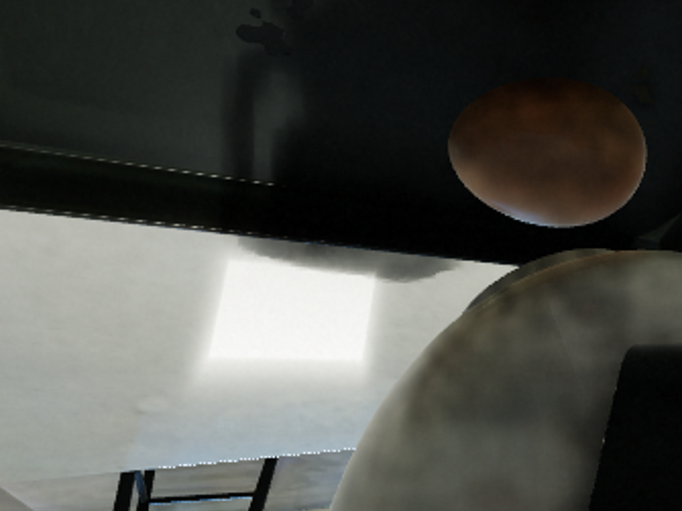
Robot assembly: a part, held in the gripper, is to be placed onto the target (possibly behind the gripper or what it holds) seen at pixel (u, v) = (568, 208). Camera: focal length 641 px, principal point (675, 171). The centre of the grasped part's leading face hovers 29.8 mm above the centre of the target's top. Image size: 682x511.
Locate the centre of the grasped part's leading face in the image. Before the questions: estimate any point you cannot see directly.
(551, 310)
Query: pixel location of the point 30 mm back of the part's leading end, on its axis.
(596, 426)
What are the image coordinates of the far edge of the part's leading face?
(557, 354)
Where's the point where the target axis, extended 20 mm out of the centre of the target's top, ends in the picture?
(574, 271)
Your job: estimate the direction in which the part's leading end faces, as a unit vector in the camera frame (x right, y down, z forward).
[-0.43, -0.69, 0.58]
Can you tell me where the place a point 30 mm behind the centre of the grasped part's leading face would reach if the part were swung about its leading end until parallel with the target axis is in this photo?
(561, 437)
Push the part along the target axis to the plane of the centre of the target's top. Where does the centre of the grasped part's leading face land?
(544, 213)
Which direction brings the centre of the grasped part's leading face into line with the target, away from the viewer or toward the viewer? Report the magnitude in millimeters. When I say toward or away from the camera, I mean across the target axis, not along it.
Toward, 1 mm
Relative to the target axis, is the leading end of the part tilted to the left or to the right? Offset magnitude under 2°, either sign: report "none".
Left
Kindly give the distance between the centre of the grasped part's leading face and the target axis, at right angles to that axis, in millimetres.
6 mm
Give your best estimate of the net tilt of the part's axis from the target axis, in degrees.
14°
